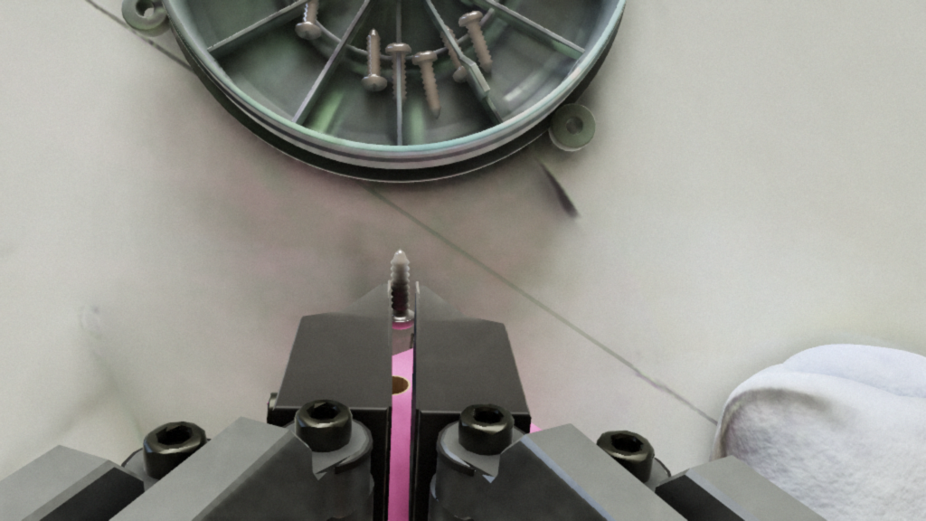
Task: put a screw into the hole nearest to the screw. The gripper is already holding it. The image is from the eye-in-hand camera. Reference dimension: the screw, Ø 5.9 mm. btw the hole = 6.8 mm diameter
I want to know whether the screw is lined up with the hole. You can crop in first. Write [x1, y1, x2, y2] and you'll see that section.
[250, 180, 550, 480]
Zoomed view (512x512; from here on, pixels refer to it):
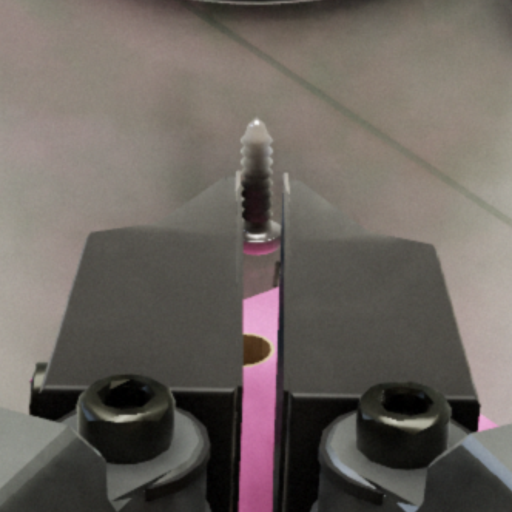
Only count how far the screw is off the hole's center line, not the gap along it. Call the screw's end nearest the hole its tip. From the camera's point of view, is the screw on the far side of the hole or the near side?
The near side
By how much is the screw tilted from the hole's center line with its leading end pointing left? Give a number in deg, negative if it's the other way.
1
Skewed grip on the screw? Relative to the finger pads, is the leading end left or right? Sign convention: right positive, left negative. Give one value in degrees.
3
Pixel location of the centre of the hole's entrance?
[242, 349]
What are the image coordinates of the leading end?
[257, 247]
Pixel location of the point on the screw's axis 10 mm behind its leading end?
[256, 164]
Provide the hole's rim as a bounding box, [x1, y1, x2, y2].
[213, 334, 270, 365]
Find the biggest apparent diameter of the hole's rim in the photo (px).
57 px
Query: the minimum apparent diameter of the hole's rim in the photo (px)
31 px
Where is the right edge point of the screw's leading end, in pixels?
[284, 246]
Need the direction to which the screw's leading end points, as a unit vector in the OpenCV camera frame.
[-0.03, 0.93, 0.38]
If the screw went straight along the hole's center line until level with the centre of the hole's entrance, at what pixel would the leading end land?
[259, 368]
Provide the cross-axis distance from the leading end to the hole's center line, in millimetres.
4.5 mm
